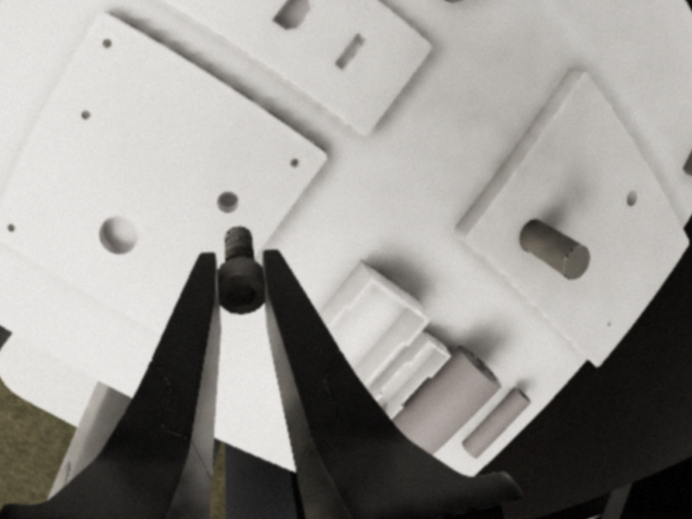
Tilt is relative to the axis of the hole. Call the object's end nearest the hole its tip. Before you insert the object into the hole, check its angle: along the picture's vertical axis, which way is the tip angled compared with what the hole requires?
Up

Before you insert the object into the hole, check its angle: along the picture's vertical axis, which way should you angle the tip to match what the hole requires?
Down

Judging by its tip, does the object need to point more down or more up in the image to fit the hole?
down

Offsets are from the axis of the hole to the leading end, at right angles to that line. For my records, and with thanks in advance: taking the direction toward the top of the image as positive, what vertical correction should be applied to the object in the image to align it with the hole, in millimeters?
-3.9 mm

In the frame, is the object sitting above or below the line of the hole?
Above

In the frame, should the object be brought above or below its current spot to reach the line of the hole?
Below

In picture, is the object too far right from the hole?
Yes
